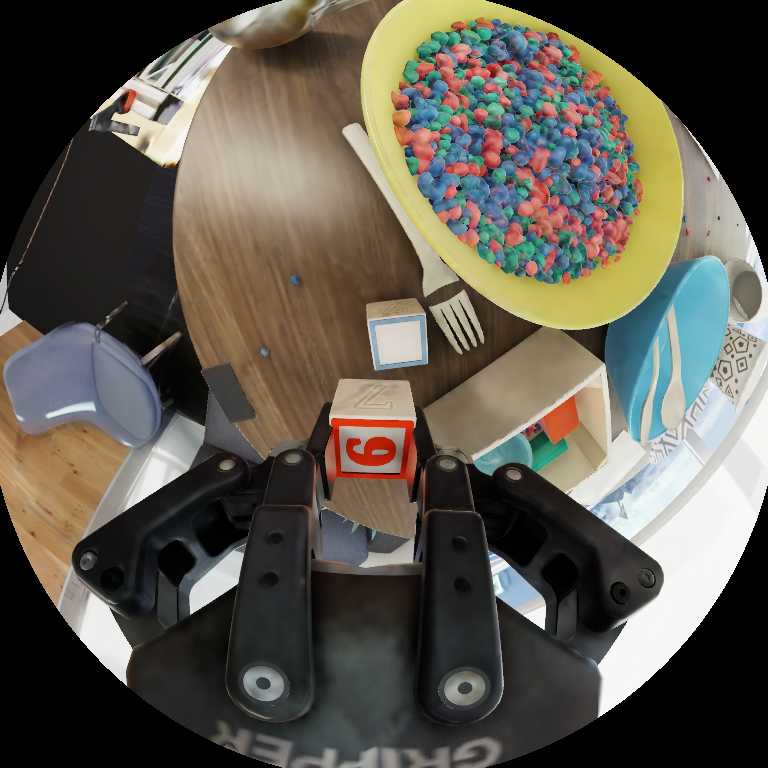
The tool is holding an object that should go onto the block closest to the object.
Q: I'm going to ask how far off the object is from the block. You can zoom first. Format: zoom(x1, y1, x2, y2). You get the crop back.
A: zoom(250, 280, 510, 540)
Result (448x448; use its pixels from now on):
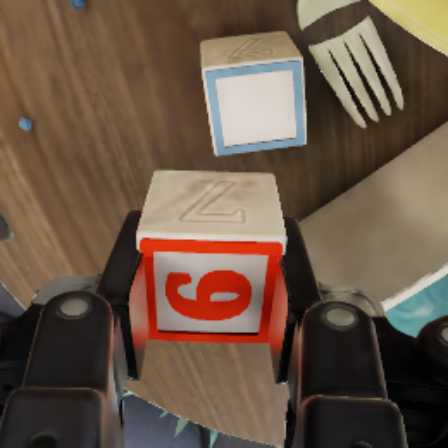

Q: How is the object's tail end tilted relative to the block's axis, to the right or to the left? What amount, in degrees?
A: 3° left

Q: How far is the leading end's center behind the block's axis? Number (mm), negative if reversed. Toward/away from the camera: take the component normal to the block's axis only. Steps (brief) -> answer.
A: Leading end at (212, 221), block at (257, 110)
Gap along the axis ≈ 29.6 mm
Pushed straight on, it lands at (208, 163)
Its miss has a component of 44.7 px away from the viewer
Scale that way ≈ 2.86 px/mm
Offset = 44.7 / 2.86 = 15.6 mm
So: 15.6

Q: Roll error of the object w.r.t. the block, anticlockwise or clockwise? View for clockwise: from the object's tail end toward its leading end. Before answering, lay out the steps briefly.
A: Across its leading end, its midline runs from (155, 219) to (269, 222)
Matched to the block, that would run from (156, 227) to (269, 215)
So it's rolled about 9° clockwise
So: clockwise

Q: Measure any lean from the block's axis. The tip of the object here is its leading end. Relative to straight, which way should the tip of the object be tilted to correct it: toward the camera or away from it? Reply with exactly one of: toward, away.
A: toward

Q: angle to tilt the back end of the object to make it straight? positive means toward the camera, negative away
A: -6°
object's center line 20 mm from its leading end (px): (210, 267)
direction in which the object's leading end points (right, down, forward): [-0.02, -0.46, 0.89]
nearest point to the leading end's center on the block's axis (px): (272, 160)
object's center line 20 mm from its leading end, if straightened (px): (216, 274)
